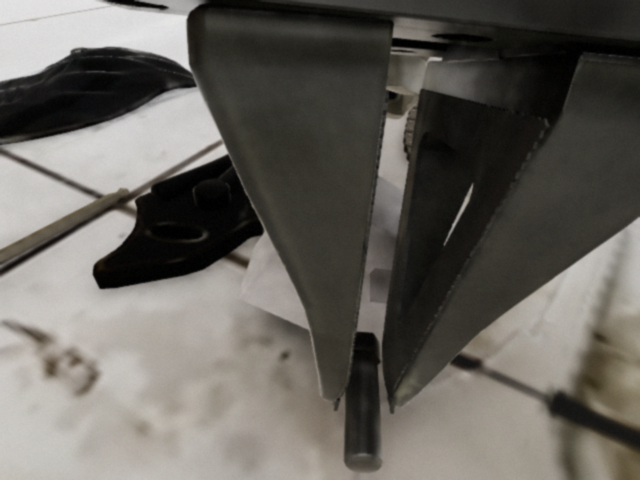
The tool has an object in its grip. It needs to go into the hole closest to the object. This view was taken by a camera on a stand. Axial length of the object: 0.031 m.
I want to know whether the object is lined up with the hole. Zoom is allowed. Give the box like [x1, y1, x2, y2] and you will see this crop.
[250, 140, 590, 480]
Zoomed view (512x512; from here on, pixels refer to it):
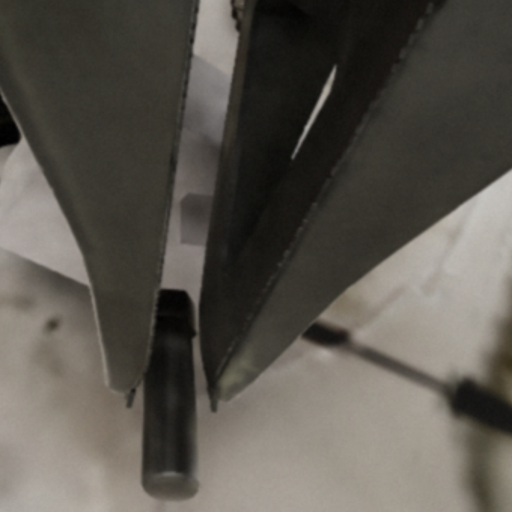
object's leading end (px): [166, 303]
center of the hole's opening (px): [206, 221]
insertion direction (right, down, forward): [0.10, -0.65, 0.75]
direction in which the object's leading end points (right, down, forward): [0.07, -0.60, 0.79]
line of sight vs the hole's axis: 48.0°
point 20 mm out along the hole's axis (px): [211, 309]
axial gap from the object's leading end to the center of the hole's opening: 16.8 mm
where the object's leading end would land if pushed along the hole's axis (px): [168, 232]
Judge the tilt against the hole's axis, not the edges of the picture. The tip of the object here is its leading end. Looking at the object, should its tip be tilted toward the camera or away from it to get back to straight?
toward
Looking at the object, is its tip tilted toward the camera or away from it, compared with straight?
away
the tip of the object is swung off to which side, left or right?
left
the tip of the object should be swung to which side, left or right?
right
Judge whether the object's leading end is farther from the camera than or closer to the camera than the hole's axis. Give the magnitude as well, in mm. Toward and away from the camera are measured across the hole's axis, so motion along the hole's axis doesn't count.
farther, 3.2 mm
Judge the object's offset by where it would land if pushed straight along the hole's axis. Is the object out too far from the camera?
Yes
